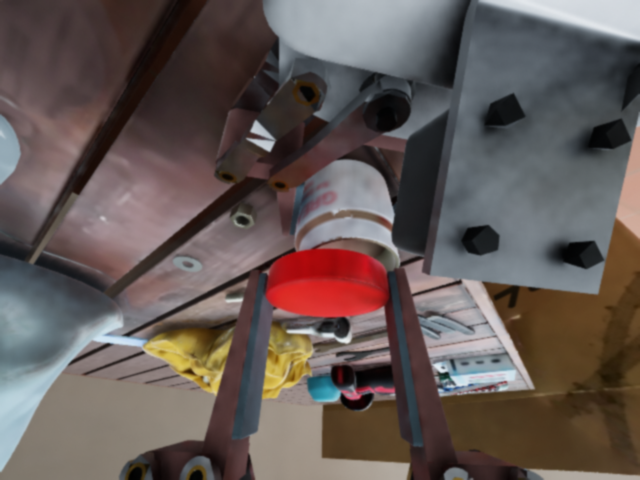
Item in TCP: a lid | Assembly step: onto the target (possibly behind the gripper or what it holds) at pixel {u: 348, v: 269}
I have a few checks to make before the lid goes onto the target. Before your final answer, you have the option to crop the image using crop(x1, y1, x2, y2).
crop(180, 120, 450, 390)
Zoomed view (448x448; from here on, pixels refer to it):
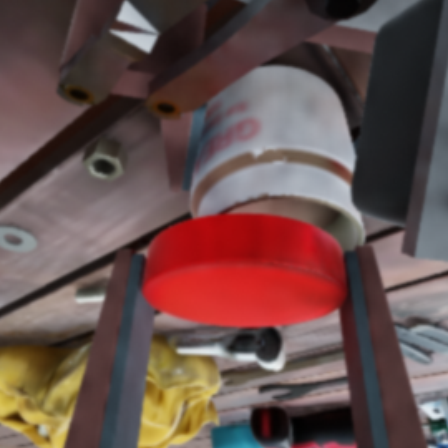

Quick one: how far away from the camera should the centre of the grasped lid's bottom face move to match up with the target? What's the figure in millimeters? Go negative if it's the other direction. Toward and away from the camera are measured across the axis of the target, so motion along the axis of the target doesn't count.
3.3

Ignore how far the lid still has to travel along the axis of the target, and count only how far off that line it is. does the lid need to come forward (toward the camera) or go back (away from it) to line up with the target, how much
back, 3.3 mm

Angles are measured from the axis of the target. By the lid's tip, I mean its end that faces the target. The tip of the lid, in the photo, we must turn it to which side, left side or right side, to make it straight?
left

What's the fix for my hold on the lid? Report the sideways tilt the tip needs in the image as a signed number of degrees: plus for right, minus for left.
-2°

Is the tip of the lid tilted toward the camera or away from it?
toward

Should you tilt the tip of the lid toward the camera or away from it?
away
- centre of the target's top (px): (279, 248)
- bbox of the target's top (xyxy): [196, 195, 365, 287]
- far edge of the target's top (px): (278, 287)
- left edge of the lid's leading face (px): (151, 261)
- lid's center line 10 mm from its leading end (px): (244, 293)
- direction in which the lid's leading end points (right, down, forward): [0.02, -0.85, 0.53]
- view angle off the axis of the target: 58°
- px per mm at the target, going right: 3.3
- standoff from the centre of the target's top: 5.5 mm
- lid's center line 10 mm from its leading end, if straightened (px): (244, 291)
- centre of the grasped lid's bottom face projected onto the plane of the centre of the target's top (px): (244, 244)
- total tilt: 8°
